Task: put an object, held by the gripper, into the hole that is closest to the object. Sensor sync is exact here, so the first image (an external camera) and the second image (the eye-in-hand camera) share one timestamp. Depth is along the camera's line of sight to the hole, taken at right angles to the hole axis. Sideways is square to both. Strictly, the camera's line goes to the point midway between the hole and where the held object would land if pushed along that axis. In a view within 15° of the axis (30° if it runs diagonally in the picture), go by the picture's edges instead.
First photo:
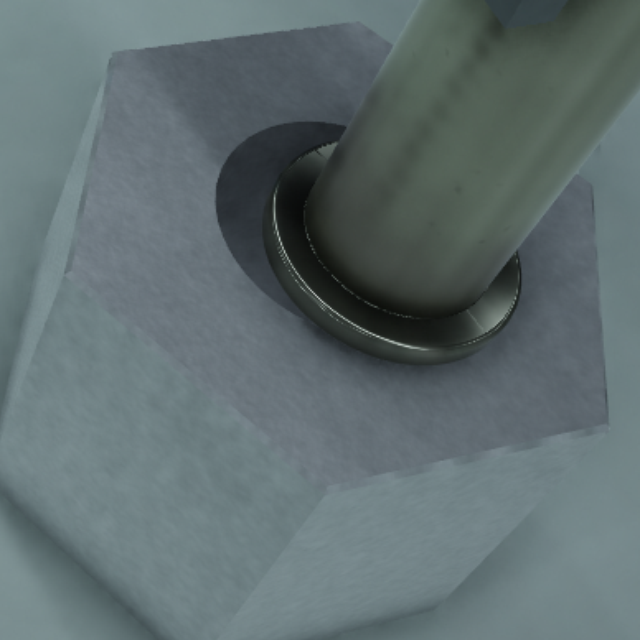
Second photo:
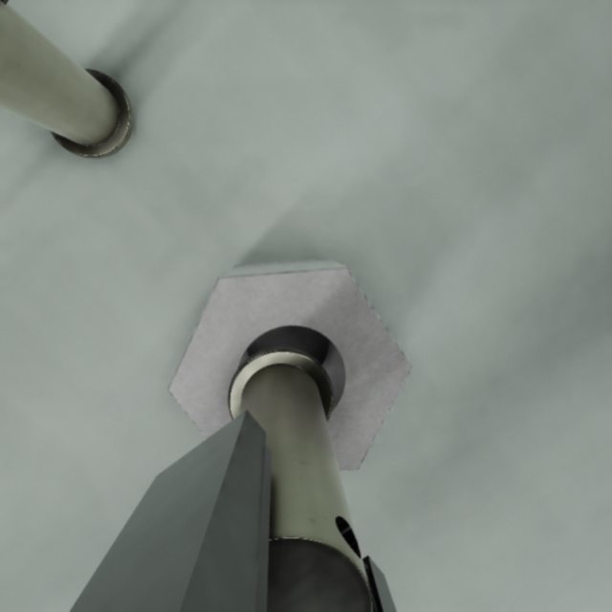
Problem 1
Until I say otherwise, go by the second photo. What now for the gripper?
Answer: Shift the object 3 mm right and 4 mm closer to the camera. Then guide it straight in.
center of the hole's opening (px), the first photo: [345, 224]
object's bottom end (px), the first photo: [384, 256]
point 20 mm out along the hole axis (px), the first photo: [418, 102]
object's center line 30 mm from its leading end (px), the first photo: [511, 66]
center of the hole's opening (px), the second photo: [291, 378]
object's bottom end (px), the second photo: [281, 395]
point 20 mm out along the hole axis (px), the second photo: [295, 409]
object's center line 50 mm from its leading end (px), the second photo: [283, 526]
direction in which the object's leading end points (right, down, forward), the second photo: [-0.06, -0.17, 0.98]
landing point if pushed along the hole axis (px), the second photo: [281, 395]
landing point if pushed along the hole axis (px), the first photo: [383, 258]

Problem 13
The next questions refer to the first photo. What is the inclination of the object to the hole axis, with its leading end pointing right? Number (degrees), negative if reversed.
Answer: -1

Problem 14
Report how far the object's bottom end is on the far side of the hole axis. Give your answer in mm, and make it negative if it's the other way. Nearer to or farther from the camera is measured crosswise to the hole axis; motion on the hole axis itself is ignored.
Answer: -1

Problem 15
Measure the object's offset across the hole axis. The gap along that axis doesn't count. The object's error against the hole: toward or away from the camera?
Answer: Toward
